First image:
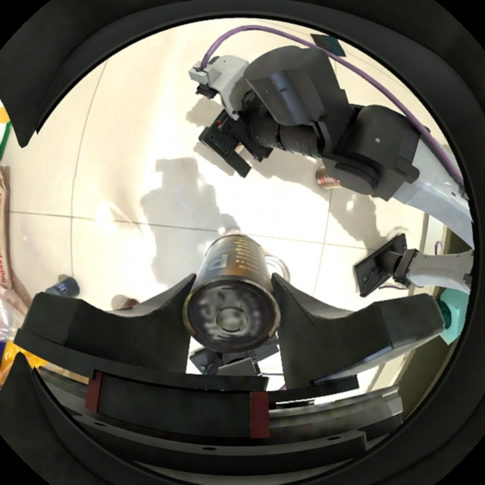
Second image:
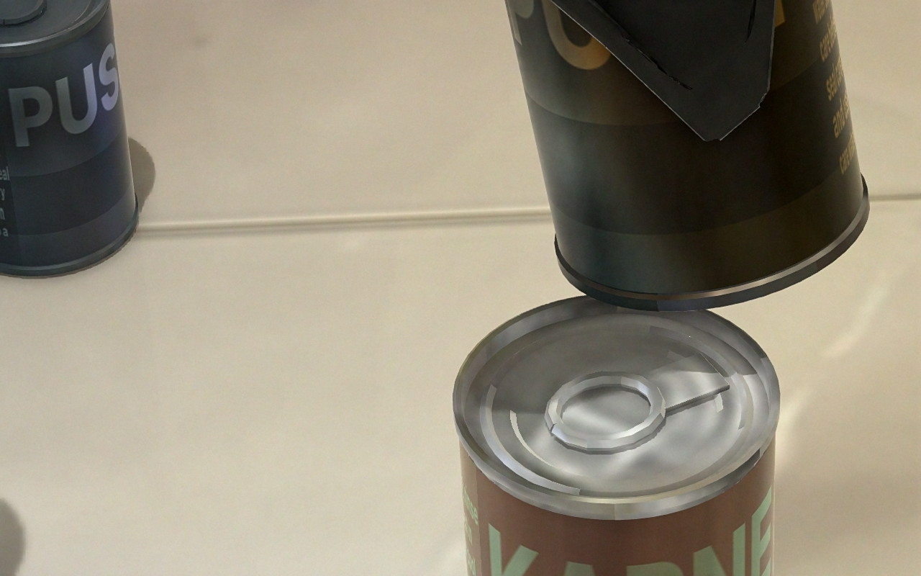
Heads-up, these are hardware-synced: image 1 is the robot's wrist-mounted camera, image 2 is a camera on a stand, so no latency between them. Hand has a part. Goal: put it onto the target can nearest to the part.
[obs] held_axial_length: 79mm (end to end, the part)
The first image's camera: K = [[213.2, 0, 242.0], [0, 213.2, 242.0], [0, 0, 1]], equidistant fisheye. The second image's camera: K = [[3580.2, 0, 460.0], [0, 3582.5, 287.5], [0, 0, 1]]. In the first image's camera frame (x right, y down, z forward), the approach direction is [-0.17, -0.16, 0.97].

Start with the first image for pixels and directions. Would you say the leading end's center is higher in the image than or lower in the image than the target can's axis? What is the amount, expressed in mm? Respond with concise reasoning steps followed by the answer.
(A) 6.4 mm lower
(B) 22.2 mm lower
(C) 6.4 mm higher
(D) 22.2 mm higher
Leading end at (235, 263), target can at (264, 282)
Gap along the axis ≈ 8.3 mm
Pushed straight on, it lands at (233, 261)
Its miss has a component of 22.6 px up in the image
Scale that way ≈ 1.02 px/mm
Offset = 22.6 / 1.02 = 22.2 mm
Answer: D
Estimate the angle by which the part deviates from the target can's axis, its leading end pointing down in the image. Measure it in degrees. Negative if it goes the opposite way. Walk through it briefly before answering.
Leading end at (235, 263)
50 mm back along its center line: (233, 294)
If it were straight, that would be at (246, 283)
The difference has a component of 10.1 px down in the image
At about 1.41 px/mm, that's 10.1 / 1.41 = 7.2 mm
Its back end leans asin(7.2 / 50) = 8° that way, so its leading end points up in the image
Answer: -8
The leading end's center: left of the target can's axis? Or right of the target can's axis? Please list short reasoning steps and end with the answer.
Leading end at (235, 263), target can at (264, 282)
Gap along the axis ≈ 8.3 mm
Pushed straight on, it lands at (233, 261)
Its miss has a component of 31.0 px left
Scale that way ≈ 1.05 px/mm
Offset = 31.0 / 1.05 = 29.5 mm
Answer: left
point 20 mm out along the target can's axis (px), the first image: (270, 289)
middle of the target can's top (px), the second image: (616, 392)
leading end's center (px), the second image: (712, 228)
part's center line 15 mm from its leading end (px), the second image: (697, 151)
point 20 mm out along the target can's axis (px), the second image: (614, 296)
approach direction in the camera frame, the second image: [0.04, 0.79, 0.62]
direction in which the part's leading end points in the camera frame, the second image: [0.21, 0.85, 0.49]
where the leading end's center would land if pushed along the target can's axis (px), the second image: (712, 267)
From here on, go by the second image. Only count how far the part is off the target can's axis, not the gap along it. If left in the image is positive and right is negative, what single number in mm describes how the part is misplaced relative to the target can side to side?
-16.3 mm
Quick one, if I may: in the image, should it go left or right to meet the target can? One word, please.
left
